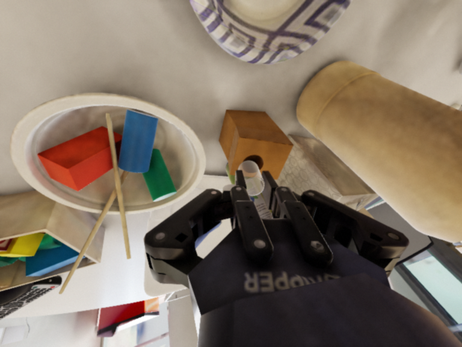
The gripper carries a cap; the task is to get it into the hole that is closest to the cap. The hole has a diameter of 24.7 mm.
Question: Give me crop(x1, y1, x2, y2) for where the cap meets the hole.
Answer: crop(200, 120, 300, 220)
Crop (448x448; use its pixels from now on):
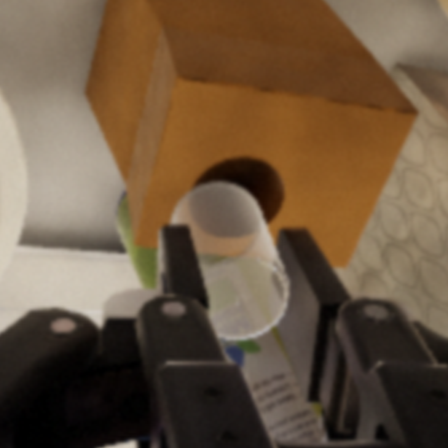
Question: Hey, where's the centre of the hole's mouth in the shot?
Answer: (236, 199)
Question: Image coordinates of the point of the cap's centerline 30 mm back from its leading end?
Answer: (235, 283)
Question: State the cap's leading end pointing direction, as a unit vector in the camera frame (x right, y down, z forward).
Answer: [-0.05, -0.44, 0.90]
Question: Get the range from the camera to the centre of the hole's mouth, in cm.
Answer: 19.6 cm
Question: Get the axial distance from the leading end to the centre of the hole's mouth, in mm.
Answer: 5 mm
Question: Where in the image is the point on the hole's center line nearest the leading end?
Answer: (240, 210)
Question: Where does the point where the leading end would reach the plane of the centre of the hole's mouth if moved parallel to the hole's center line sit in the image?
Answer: (212, 213)
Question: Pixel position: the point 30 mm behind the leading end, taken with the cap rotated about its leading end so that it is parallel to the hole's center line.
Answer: (239, 304)
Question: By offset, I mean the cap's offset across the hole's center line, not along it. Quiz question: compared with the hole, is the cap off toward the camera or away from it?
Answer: Away from it
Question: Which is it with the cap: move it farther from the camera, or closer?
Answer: Move it closer to the camera, 2 mm.
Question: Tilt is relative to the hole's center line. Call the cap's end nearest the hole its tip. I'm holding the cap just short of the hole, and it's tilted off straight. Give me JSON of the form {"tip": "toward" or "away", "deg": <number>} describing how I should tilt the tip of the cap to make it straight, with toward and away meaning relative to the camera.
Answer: {"tip": "toward", "deg": 11}
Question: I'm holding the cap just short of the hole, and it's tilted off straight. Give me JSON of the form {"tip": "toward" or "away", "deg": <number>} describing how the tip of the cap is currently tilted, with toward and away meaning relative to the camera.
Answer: {"tip": "away", "deg": 11}
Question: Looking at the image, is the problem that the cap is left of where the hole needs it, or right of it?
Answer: It's left of it.
